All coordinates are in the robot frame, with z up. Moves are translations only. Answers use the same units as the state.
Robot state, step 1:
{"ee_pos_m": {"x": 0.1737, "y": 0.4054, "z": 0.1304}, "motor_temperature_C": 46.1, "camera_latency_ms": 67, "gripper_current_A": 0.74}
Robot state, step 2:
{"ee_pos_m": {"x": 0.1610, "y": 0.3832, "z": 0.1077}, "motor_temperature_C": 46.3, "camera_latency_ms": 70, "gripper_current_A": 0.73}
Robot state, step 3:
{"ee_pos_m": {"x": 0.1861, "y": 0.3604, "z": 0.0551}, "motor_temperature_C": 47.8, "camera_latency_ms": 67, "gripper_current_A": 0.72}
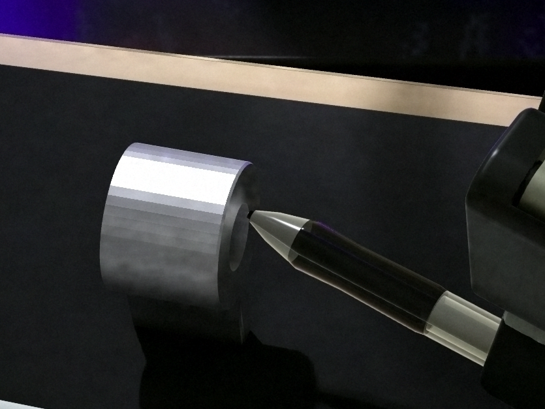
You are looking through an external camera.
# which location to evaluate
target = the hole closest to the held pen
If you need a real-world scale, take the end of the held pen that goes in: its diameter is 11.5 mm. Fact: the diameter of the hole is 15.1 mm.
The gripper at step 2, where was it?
{"x": 0.1610, "y": 0.3832, "z": 0.1077}
